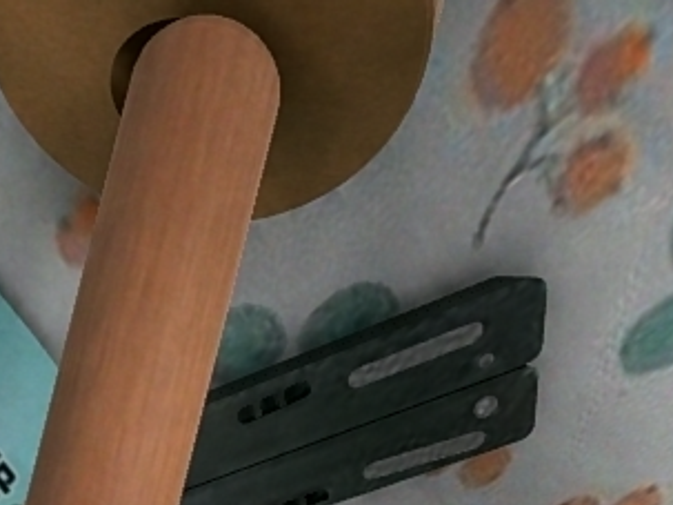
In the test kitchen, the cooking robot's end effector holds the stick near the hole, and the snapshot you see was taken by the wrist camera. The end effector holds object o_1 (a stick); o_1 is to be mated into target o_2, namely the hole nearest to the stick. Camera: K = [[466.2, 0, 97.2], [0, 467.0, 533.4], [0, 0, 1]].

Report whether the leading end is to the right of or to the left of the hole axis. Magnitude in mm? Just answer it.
right, 3.3 mm

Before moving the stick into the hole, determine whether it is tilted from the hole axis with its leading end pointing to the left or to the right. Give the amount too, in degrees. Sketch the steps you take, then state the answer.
Leading end at (206, 86)
50 mm back along its center line: (136, 366)
If it were straight, that would be at (139, 372)
The difference has a component of 4.6 px to the left
At about 5.49 px/mm, that's 4.6 / 5.49 = 0.8 mm
Its tail end leans asin(0.8 / 50) = 1° that way, so its leading end points to the right
Answer: right, 1°

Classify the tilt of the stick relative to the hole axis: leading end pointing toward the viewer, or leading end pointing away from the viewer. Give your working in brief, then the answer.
If it were straight, the stick would be seen about 51° from end-on
It's seen about 47° from end-on
Its tail end leans 51 - 47 = 4° toward the viewer, so its leading end points away from the viewer
Answer: away

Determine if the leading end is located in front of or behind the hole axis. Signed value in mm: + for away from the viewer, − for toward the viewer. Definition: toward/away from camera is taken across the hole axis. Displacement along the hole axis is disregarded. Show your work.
Leading end at (206, 86), hole at (185, 98)
Gap along the axis ≈ 2.3 mm
Pushed straight in, it lands at (210, 71)
Its miss has a component of 31.3 px toward the viewer
Scale that way ≈ 4.9 px/mm
Offset = 31.3 / 4.9 = 6.4 mm
Answer: -6.4

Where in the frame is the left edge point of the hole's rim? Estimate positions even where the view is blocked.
(109, 79)

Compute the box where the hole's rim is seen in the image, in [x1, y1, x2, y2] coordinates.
[110, 17, 264, 156]

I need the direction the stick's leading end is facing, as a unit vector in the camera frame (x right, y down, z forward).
[0.24, -0.97, -0.04]

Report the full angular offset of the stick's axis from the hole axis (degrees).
3°
